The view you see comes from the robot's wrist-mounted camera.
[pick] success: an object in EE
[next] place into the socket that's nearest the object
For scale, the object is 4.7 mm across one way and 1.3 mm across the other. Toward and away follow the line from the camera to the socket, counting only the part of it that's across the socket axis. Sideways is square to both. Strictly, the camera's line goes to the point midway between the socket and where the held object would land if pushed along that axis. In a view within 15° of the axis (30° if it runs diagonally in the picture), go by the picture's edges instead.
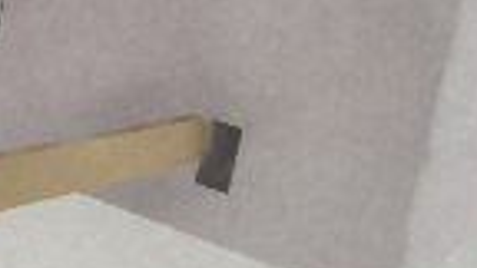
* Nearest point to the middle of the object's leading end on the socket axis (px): (209, 160)
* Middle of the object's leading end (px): (200, 137)
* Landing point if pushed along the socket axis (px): (209, 132)
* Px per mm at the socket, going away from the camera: 8.9

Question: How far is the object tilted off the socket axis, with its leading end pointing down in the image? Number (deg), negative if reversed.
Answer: 6

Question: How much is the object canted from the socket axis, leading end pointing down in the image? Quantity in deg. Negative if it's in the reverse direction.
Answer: 6

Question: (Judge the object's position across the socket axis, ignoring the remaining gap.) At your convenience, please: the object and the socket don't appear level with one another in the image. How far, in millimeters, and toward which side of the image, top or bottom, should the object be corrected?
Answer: Toward the bottom, 3 mm

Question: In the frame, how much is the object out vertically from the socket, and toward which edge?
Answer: 3 mm, toward the top edge
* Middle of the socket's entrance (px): (218, 156)

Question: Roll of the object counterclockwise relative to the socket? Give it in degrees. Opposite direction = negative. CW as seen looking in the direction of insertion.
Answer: 2
